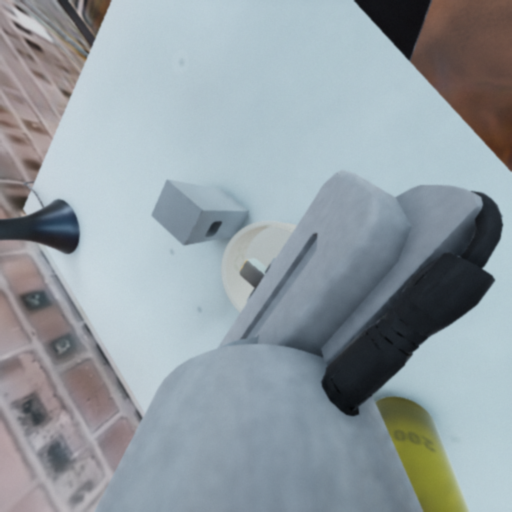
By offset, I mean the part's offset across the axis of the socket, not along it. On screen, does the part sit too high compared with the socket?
No
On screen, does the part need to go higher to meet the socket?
Yes
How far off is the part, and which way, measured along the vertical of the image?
5.6 mm toward the bottom
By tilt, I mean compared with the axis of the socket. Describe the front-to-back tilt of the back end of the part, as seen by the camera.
Leaning toward the camera
